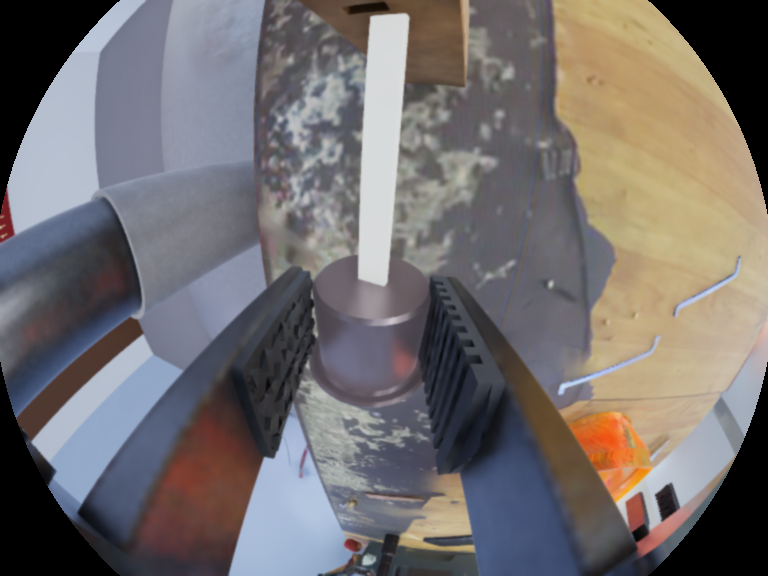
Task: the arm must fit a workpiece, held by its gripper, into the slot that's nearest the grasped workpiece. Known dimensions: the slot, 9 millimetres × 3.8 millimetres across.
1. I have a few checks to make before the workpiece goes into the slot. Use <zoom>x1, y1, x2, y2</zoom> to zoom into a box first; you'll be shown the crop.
<zoom>330, 0, 520, 190</zoom>
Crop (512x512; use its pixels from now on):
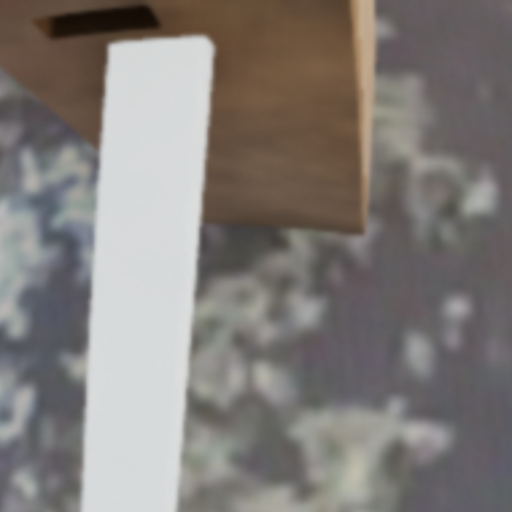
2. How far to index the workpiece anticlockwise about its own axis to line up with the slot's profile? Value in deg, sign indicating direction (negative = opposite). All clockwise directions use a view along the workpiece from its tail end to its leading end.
-6
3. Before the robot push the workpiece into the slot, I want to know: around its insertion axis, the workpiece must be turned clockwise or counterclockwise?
Clockwise
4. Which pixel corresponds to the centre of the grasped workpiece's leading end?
(161, 42)
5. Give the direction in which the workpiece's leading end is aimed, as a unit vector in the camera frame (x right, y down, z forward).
[0.06, -0.81, -0.58]
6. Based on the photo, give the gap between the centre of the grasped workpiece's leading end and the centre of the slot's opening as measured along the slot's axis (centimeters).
0.3 cm
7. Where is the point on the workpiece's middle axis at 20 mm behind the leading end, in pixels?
(142, 290)
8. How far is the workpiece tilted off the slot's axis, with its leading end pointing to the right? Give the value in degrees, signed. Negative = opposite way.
-1
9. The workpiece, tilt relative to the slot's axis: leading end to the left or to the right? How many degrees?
left, 1°
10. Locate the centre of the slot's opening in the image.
(96, 22)
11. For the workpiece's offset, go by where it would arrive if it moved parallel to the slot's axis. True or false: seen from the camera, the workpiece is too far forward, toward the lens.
True
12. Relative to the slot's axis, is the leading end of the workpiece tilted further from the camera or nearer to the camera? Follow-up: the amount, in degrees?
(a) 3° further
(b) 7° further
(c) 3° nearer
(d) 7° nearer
d
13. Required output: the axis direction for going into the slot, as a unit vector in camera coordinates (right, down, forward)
[0.07, -0.88, -0.47]
